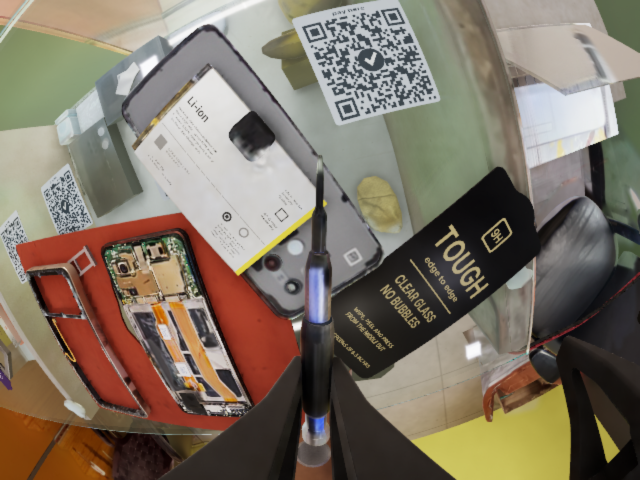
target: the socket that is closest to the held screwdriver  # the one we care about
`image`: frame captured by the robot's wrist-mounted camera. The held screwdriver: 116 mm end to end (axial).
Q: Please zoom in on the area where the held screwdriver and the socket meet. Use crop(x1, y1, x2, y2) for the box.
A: crop(240, 330, 390, 480)
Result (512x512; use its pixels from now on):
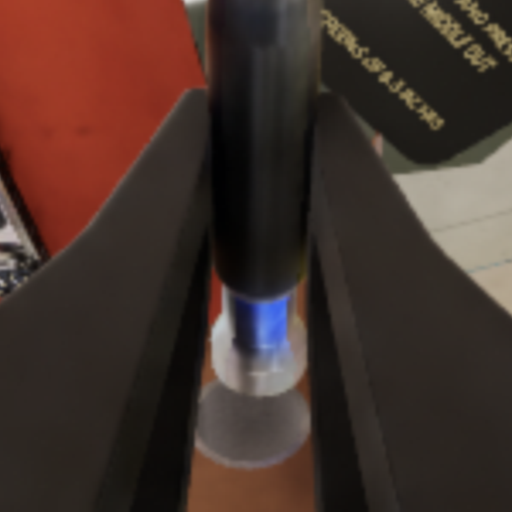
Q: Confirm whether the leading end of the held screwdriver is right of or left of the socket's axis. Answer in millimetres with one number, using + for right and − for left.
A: +2.4
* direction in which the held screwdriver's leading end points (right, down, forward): [-0.01, 0.95, 0.32]
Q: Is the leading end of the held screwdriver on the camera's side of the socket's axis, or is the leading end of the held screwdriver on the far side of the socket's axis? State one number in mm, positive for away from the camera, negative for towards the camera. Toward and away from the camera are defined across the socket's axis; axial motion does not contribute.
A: -6.0
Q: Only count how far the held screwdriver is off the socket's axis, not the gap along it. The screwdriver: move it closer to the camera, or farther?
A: Farther
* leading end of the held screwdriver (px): (259, 362)
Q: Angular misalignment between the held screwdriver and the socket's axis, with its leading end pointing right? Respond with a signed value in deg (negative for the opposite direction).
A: -3
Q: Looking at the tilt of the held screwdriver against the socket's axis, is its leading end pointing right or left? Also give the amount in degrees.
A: left, 3 degrees
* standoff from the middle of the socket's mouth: 27.3 mm
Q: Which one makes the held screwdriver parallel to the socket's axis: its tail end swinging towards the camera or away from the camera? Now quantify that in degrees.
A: 0 degrees
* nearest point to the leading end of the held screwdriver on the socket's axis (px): (237, 329)
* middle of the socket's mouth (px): (248, 419)
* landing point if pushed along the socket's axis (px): (268, 448)
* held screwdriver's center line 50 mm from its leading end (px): (262, 98)
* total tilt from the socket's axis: 3 degrees
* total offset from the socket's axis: 6.4 mm
